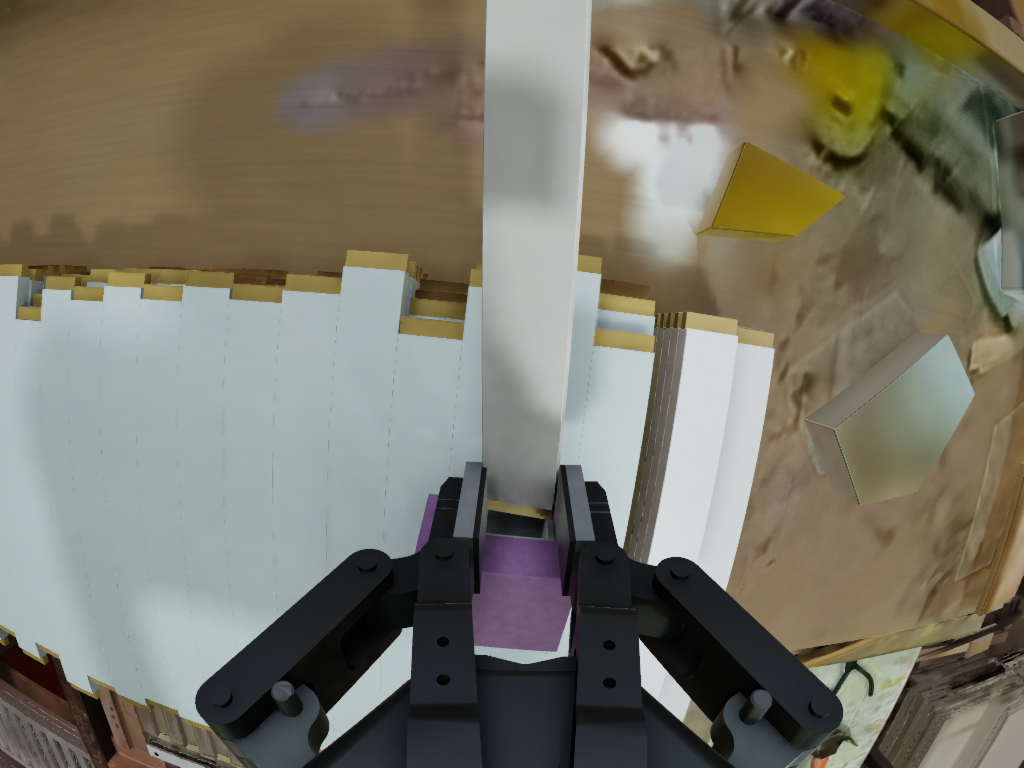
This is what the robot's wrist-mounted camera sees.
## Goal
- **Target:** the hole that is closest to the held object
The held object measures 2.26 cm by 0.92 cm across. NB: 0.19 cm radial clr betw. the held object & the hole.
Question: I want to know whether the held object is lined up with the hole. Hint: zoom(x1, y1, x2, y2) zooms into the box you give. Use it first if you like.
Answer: zoom(350, 330, 660, 640)
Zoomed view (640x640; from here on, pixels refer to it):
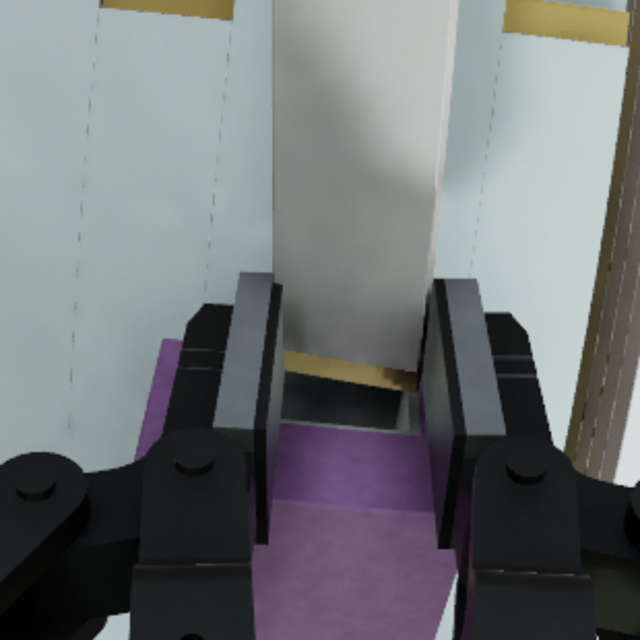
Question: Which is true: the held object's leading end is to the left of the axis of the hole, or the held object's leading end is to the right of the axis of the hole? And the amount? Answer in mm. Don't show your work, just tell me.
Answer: 2.8 mm right
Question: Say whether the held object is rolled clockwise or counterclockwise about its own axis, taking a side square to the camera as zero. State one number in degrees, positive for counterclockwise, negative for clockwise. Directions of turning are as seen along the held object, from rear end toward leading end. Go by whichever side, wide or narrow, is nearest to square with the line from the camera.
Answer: -10.3
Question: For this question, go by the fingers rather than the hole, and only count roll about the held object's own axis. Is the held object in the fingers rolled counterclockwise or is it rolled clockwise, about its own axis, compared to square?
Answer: Clockwise
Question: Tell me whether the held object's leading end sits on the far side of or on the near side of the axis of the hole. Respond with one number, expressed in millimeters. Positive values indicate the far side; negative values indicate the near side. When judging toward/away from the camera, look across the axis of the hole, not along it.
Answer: -0.1
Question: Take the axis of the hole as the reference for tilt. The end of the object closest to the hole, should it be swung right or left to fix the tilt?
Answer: It should be swung left.
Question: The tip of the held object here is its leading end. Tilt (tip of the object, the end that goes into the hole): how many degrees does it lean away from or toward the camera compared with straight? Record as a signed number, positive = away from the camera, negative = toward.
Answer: 3.5°
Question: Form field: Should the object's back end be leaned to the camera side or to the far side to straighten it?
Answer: The back end should be leaned 3.5° to the far side.
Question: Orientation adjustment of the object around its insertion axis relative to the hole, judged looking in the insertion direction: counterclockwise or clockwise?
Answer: counterclockwise
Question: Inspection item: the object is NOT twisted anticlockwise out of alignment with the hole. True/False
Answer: True
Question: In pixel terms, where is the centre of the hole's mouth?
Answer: (328, 397)
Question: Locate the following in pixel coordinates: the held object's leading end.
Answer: (350, 372)
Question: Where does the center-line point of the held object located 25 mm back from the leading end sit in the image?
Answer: (355, 248)
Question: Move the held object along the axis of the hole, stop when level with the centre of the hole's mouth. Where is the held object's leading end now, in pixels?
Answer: (345, 400)
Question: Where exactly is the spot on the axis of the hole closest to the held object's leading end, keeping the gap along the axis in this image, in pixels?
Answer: (332, 369)
